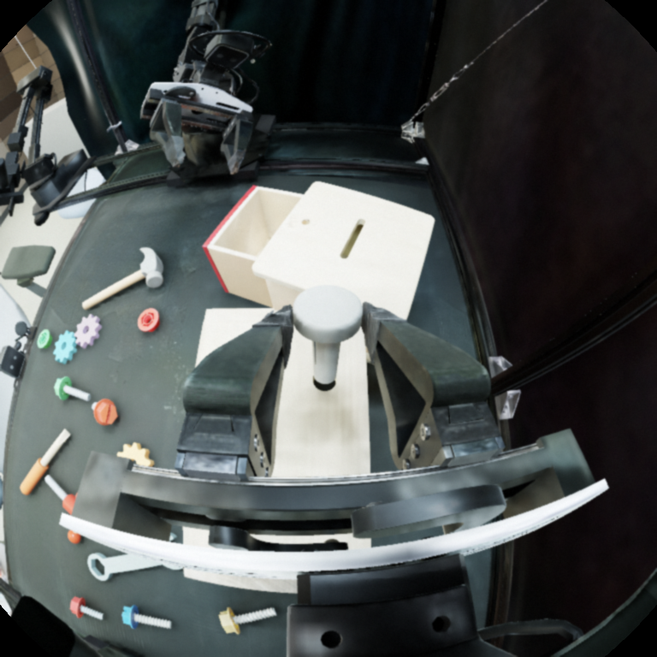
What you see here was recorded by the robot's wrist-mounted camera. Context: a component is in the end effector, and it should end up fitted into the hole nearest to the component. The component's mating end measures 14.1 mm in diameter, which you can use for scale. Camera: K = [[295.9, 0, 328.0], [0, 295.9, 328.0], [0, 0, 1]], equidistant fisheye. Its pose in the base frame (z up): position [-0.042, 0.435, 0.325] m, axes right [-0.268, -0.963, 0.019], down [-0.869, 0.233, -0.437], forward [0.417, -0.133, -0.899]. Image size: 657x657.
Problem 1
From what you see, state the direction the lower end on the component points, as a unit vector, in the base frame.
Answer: [-0.33, 0.11, -0.94]
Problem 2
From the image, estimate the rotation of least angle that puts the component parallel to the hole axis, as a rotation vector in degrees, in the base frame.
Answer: [-6, -19, 0]
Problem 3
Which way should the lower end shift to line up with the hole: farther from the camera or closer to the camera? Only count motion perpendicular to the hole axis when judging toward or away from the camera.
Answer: Farther
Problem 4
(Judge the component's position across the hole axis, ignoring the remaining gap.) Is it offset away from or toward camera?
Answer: Toward
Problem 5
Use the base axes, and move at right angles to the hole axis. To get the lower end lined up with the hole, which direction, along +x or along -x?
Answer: +x
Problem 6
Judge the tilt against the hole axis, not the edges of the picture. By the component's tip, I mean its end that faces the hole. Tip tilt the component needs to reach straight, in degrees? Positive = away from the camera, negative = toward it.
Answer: +20°
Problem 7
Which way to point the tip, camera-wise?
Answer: Away from the camera.
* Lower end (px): (325, 375)
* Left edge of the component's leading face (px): (313, 374)
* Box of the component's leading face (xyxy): [313, 366, 336, 384]
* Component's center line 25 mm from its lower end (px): (326, 347)
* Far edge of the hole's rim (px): (325, 368)
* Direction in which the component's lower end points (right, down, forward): [-0.04, 0.72, 0.69]
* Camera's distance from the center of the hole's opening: 20.5 cm
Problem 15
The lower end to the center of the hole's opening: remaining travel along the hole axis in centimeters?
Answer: Hard to tell from this far: probably 1.6 to 3.7 cm. A closer look would settle it.
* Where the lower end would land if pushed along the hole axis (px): (324, 385)
